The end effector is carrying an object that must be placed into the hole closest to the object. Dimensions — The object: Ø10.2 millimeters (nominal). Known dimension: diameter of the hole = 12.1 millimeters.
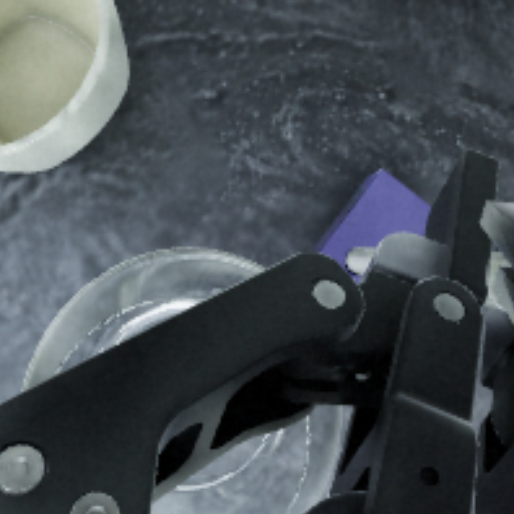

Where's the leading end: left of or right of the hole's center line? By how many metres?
0.0003 m left
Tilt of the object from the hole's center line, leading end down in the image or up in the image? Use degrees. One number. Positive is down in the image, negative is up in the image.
-1
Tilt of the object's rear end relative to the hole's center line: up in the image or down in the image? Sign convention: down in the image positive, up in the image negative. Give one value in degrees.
1
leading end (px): (358, 260)
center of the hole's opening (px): (359, 262)
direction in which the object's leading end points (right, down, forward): [-0.08, 0.20, 0.98]
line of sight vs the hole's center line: 8 degrees
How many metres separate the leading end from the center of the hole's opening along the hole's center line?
Unclear when looking along the axis: probably 0.0000 to 0.0140 m. A look from the side would settle it.
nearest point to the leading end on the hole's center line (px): (359, 262)
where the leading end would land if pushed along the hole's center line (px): (358, 260)
